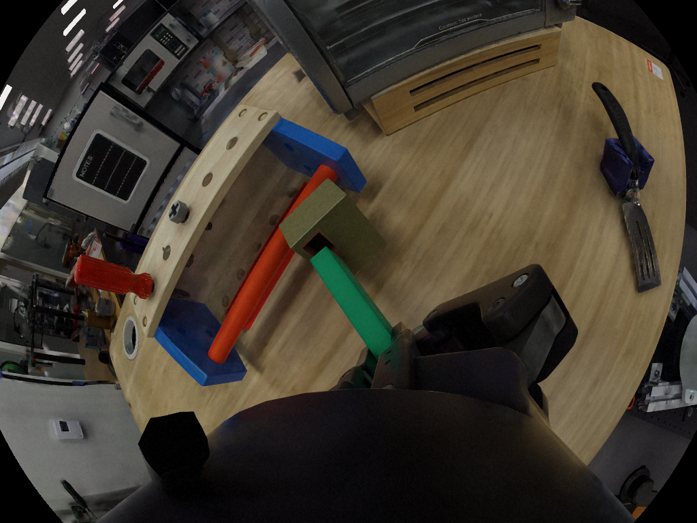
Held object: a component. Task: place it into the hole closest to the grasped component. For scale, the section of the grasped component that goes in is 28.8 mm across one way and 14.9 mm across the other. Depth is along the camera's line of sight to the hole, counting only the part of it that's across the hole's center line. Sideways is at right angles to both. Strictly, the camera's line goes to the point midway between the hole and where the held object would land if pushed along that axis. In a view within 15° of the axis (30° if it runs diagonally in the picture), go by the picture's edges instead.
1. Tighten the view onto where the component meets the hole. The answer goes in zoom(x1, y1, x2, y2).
zoom(290, 190, 490, 390)
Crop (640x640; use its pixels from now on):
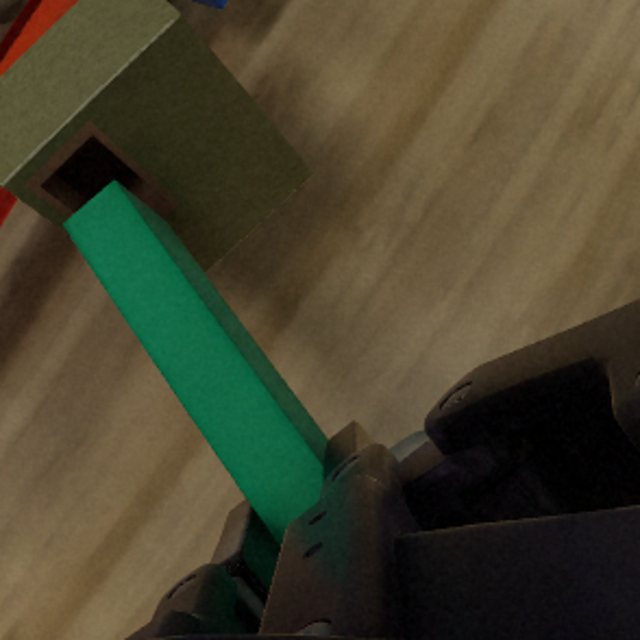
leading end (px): (116, 222)
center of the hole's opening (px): (106, 194)
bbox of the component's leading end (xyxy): [60, 178, 166, 260]
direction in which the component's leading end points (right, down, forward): [-0.53, -0.71, 0.46]
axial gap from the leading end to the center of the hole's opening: 4.2 mm
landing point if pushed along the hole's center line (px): (109, 211)
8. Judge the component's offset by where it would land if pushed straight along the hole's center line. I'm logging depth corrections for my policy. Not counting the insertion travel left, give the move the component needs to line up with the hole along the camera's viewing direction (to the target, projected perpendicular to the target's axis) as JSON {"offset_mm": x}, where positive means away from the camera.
{"offset_mm": -4.9}
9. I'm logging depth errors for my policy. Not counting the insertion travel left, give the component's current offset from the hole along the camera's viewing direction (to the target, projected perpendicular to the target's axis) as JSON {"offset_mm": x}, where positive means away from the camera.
{"offset_mm": 4.9}
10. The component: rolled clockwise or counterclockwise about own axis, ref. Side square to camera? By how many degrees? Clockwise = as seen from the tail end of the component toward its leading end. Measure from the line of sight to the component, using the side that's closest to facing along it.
10.0° counterclockwise
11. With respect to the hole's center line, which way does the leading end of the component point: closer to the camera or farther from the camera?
closer
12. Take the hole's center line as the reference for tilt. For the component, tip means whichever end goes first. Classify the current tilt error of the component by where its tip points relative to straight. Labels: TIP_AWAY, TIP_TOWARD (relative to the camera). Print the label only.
TIP_TOWARD
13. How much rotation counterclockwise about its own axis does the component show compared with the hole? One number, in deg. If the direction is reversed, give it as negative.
-2.2
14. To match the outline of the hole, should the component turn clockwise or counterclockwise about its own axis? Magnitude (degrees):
2.2° counterclockwise
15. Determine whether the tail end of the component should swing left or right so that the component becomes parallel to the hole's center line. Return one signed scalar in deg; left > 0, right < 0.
0.8
